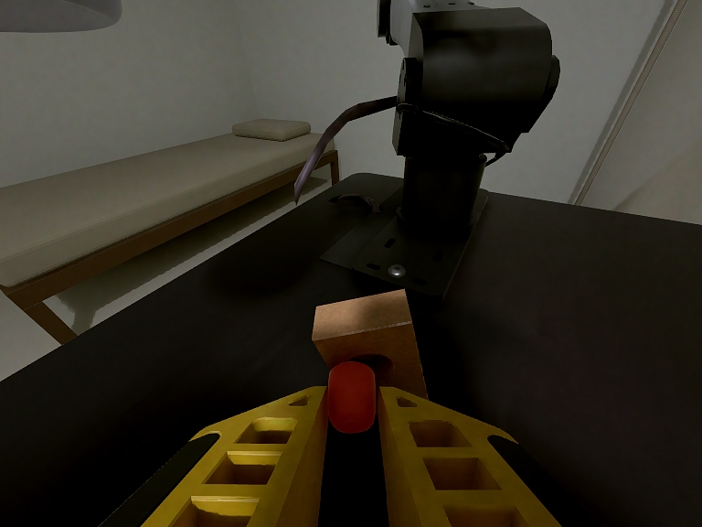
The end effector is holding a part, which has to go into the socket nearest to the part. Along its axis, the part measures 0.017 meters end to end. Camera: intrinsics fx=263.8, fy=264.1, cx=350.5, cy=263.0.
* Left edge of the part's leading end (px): (329, 375)
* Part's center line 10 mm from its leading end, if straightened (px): (352, 404)
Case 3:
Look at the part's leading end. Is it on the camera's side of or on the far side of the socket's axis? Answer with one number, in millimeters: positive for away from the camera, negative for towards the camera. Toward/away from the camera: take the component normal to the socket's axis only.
-2
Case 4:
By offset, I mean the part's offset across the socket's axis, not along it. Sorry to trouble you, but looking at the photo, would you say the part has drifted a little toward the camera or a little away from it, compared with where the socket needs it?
toward
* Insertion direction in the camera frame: [0.00, -0.60, 0.80]
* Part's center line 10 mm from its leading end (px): (351, 402)
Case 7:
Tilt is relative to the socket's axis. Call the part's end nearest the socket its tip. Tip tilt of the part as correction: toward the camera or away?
As correction, the tip should be tilted 5° toward the camera.
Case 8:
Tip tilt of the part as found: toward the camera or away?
As found, the tip is tilted 5° away from the camera.
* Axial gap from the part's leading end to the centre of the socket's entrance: 3 mm
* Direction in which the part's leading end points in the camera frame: [0.01, -0.54, 0.84]
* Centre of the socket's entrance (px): (369, 368)
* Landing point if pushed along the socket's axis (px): (351, 366)
